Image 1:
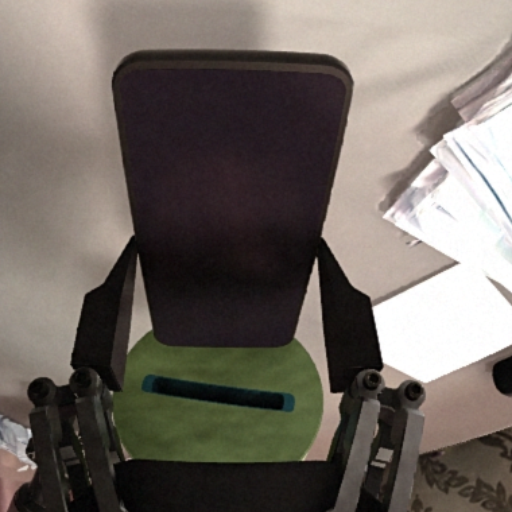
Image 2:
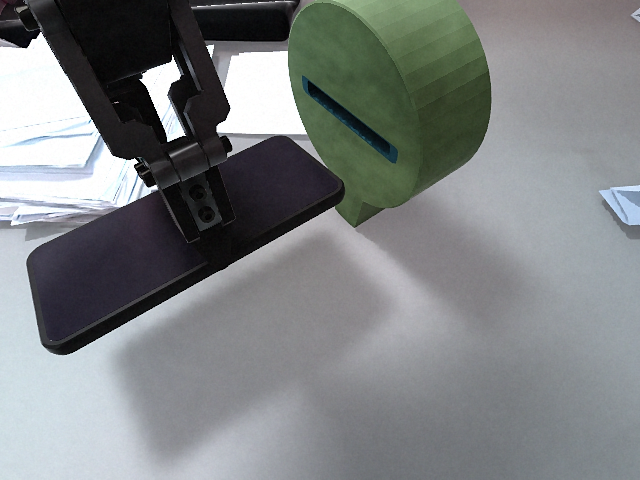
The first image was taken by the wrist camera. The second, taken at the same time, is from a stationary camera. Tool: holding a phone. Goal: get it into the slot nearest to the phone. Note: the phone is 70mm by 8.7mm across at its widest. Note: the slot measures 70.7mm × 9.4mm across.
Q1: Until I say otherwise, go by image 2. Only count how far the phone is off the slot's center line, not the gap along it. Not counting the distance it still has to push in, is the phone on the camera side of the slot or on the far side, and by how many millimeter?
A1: On the far side, 15.2 mm.
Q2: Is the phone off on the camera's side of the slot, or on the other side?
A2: the other side
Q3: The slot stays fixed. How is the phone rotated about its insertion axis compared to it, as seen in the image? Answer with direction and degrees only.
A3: counterclockwise 9 degrees
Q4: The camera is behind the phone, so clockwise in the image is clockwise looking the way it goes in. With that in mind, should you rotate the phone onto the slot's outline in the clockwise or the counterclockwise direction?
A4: Rotate it in the clockwise direction.
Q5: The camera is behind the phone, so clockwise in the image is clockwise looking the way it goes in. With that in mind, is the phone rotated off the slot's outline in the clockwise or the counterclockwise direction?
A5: It's rotated off in the counterclockwise direction.
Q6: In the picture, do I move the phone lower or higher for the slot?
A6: Move it higher in the picture.
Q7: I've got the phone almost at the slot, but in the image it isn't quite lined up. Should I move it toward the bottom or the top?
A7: top
